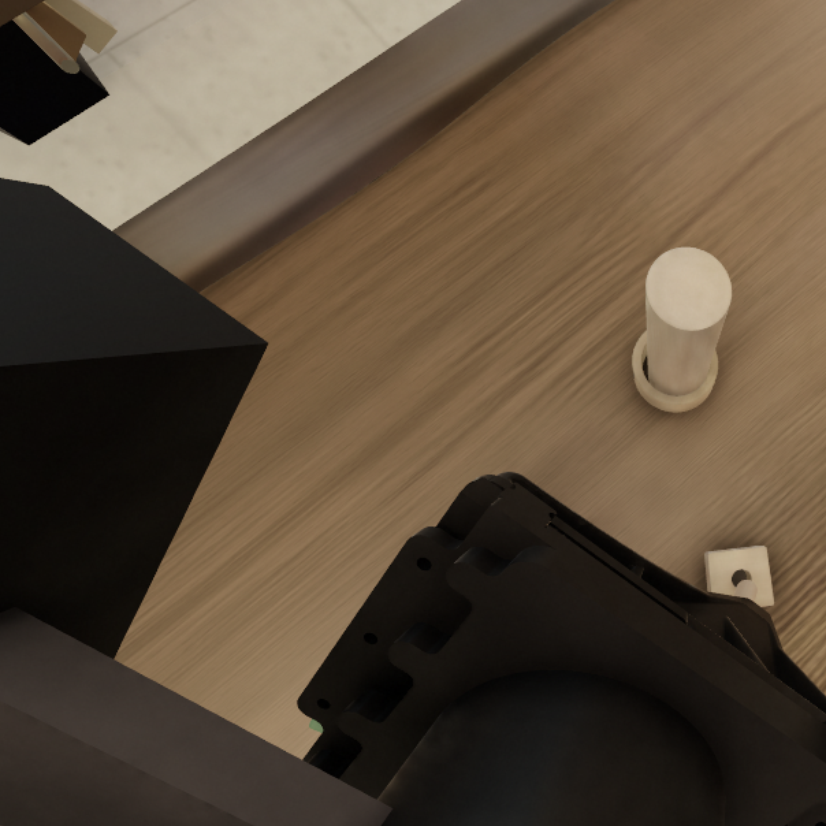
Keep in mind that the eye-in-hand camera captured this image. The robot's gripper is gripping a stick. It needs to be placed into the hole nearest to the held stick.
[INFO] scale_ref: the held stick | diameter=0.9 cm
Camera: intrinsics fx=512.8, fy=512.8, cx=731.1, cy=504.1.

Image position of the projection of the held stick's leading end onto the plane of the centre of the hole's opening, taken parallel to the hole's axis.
(737, 583)

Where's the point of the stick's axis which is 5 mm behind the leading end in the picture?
(745, 594)

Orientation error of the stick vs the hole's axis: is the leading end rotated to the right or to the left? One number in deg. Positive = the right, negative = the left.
+18

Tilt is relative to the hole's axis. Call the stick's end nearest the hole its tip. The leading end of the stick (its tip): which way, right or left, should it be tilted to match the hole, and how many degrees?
Left, 18°

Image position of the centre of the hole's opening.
(741, 579)

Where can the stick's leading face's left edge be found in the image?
(736, 588)

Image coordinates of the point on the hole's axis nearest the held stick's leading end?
(752, 584)

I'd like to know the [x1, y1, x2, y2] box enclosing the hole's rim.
[732, 569, 751, 589]

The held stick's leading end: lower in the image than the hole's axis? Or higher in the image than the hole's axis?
lower

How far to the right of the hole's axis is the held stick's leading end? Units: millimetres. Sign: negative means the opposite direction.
-2.2

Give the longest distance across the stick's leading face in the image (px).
21 px

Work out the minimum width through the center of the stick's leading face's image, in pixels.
19 px

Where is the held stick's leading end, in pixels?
(747, 589)

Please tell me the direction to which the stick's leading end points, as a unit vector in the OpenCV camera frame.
[0.16, -0.25, 0.95]

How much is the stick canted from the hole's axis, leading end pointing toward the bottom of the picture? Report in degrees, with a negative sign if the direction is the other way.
-18

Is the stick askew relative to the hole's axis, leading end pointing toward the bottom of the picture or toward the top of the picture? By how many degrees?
up, 18 degrees

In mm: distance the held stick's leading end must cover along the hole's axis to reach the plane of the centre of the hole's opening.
Unclear from nearly end-on: about 5 to 31 mm. A look from the side would help.
